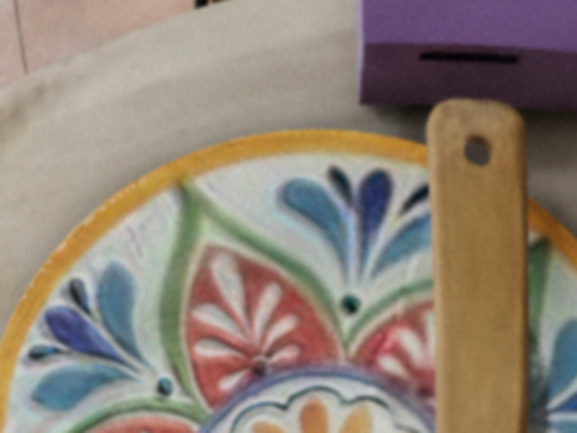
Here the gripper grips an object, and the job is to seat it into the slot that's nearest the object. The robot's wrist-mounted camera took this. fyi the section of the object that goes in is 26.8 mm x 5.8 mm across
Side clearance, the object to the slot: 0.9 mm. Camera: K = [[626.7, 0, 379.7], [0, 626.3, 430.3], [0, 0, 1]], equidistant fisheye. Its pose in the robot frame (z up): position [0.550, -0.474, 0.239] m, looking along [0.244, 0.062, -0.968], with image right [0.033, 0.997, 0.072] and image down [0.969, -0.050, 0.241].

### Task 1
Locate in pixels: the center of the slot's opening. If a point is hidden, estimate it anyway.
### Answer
[470, 57]

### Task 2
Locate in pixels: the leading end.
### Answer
[474, 103]

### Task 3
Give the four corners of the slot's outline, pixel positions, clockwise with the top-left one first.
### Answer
[421, 51], [523, 55], [516, 64], [418, 60]

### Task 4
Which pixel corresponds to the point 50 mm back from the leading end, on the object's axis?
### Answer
[478, 279]

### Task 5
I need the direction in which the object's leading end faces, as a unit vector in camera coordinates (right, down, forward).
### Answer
[0.00, -0.99, -0.10]

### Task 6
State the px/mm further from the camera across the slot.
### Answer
1.1

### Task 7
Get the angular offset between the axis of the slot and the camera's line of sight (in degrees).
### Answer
70 degrees

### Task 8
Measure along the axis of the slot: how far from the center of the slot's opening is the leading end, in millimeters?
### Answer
14.9 mm

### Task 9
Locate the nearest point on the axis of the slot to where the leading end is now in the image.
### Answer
[473, 105]

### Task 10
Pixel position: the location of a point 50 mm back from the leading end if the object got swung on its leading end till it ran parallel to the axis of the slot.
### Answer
[481, 281]

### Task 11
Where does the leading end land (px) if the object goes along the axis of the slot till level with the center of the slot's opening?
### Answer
[472, 54]

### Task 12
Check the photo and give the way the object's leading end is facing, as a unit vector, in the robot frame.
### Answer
[-0.99, 0.04, -0.14]

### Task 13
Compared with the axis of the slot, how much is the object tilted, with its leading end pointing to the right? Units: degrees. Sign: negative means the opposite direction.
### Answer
1

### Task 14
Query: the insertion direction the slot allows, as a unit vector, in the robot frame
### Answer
[-1.00, 0.00, 0.00]

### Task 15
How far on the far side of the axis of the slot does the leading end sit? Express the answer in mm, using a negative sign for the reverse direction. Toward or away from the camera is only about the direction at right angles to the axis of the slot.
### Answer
-2.7

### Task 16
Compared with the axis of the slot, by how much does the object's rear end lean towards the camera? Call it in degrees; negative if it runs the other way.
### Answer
8

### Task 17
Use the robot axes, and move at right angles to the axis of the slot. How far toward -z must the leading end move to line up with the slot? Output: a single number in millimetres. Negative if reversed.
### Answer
2.7

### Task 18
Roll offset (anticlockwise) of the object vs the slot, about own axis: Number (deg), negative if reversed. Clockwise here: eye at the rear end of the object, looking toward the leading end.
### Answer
2
